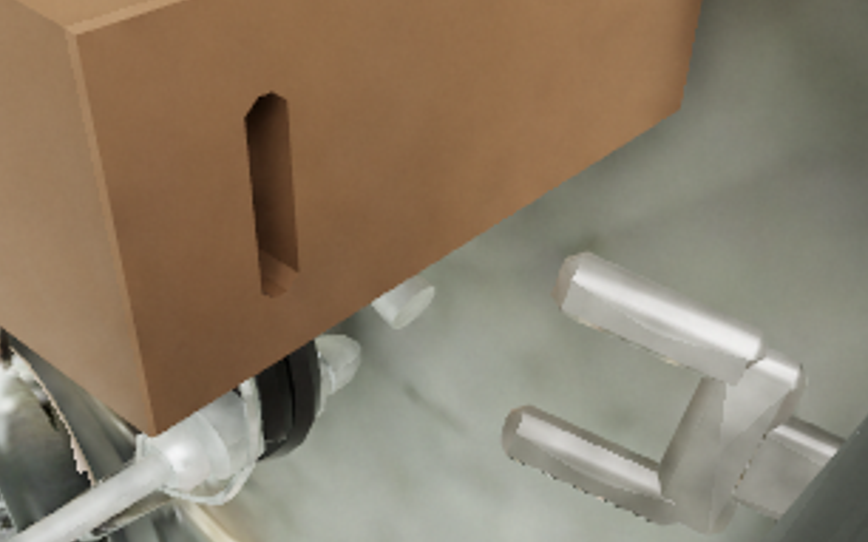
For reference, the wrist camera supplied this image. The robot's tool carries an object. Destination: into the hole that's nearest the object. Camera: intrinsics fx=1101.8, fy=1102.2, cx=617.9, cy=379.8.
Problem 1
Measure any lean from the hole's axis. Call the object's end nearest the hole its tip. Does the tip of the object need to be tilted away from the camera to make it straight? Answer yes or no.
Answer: yes
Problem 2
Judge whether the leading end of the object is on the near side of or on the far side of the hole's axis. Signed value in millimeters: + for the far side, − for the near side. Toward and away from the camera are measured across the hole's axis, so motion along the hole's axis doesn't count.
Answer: -2.8
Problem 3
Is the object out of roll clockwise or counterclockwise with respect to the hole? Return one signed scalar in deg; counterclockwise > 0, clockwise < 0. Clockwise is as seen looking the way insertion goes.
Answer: -8
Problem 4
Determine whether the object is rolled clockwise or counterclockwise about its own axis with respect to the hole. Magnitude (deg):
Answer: Clockwise, 8 degrees
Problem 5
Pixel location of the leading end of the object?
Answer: (530, 354)
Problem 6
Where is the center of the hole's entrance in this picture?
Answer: (274, 201)
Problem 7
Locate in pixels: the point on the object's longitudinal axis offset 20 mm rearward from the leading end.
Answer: (770, 462)
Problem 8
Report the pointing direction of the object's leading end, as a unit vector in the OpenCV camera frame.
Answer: [-0.91, -0.41, 0.02]
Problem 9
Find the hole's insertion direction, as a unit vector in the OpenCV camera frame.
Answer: [-0.81, -0.48, 0.35]
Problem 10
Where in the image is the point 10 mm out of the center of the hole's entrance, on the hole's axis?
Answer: (356, 251)
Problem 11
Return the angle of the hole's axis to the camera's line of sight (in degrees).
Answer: 50 degrees
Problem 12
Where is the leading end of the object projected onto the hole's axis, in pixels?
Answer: (542, 362)
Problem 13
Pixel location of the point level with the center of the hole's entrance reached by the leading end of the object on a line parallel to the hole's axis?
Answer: (255, 189)
